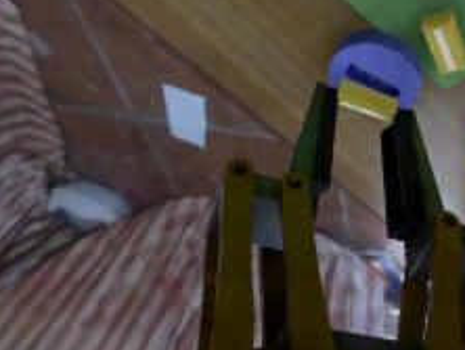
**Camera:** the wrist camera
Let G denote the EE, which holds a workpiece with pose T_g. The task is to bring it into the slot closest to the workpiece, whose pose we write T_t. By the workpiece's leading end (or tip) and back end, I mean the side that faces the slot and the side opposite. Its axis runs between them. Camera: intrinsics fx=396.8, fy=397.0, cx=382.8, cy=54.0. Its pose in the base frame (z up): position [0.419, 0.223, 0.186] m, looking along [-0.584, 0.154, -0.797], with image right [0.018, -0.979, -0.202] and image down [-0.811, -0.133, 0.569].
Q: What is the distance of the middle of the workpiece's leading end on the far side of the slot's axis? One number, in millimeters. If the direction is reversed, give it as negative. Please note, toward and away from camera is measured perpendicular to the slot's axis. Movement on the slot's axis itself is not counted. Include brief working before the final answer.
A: Leading end at (367, 93), slot at (372, 82)
Gap along the axis ≈ 15.6 mm
Pushed straight in, it lands at (373, 75)
Its miss has a component of 7.1 px nearer to the camera
Scale that way ≈ 1.33 px/mm
Offset = 7.1 / 1.33 = 5.3 mm
Answer: -5.3
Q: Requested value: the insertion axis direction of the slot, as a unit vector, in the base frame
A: [0.00, 0.00, -1.00]
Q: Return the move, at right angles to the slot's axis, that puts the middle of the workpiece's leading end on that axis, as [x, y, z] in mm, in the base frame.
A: [-5.3, 0.7, 0.0]
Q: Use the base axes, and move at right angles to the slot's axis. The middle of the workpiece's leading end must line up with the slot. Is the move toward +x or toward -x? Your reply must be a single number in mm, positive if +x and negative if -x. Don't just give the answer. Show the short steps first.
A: Move to the right ≈ 0.7 mm, along [-0.26, -0.97, 0.00]
Move further from the camera ≈ 5.3 mm, along [-0.97, 0.26, 0.00]
x: 0.7 × -0.26 + 5.3 × -0.97 = -5.3 mm
Answer: -5.3
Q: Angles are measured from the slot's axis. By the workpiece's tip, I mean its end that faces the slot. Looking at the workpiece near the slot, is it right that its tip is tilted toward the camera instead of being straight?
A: Yes
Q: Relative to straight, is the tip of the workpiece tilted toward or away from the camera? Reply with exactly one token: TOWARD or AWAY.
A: TOWARD
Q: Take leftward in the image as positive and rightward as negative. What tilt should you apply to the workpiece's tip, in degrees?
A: -9°
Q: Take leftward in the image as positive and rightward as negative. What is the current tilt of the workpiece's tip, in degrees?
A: 9°
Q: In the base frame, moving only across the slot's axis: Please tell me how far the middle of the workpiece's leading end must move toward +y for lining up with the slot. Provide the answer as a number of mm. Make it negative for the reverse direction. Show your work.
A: Move to the right ≈ 0.7 mm, along [-0.26, -0.97, 0.00]
Move further from the camera ≈ 5.3 mm, along [-0.97, 0.26, 0.00]
y: 0.7 × -0.97 + 5.3 × 0.26 = 0.7 mm
Answer: 0.7
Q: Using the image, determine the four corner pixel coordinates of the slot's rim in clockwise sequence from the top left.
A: (350, 63), (401, 91), (394, 100), (344, 73)
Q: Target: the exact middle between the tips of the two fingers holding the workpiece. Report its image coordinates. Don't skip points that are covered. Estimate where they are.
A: (360, 113)
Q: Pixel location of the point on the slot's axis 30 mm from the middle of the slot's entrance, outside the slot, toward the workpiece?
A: (359, 119)
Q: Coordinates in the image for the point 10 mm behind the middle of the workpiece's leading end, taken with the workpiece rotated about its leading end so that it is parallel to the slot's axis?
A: (362, 105)
